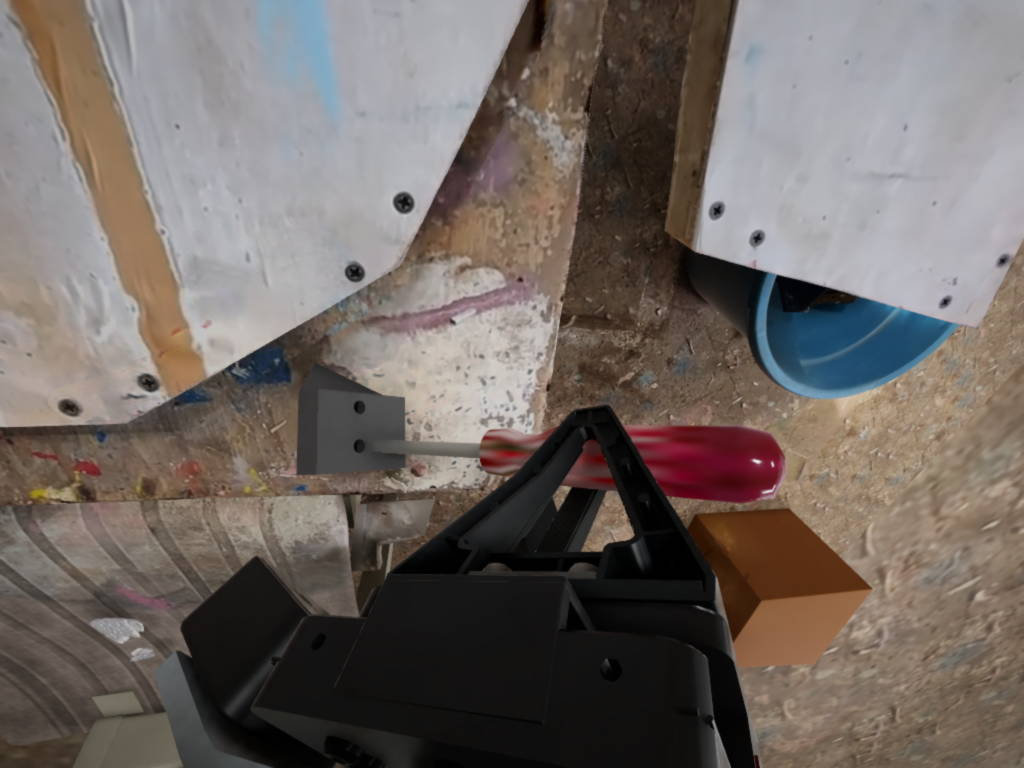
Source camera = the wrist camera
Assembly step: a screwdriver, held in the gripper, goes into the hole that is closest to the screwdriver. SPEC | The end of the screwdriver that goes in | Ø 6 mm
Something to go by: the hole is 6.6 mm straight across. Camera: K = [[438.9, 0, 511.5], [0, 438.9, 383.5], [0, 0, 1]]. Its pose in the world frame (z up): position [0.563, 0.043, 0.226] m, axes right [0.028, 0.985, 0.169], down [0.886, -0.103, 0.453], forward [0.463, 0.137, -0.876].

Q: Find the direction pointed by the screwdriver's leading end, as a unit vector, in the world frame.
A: [0.27, -0.75, -0.60]
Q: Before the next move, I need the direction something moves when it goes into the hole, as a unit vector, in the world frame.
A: [0.33, -0.76, -0.56]
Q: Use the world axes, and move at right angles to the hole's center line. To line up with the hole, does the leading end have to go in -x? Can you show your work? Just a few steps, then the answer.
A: Move down in the image ≈ 0.1 mm, along [0.83, -0.05, 0.56]
Move away from the camera ≈ -3.9 mm, along [0.45, 0.65, -0.61]
x: 0.1 × 0.83 + -3.9 × 0.45 = -1.7 mm
=> yes
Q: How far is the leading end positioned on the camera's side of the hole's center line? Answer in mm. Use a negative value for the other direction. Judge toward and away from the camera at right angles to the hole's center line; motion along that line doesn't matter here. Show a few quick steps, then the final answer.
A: Leading end at [368, 445], hole at [359, 446]
Gap along the axis ≈ 1.5 mm
Pushed straight in, it lands at [366, 445]
Its miss has a component of 6.7 px away from the camera
Scale that way ≈ 1.74 px/mm
Offset = 6.7 / 1.74 = 3.9 mm
=> -3.9
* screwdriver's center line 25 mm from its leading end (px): [404, 447]
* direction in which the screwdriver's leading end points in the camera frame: [-0.84, 0.04, 0.55]
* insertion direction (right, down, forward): [-0.83, 0.12, 0.54]
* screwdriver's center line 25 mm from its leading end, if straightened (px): [404, 442]
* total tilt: 4°
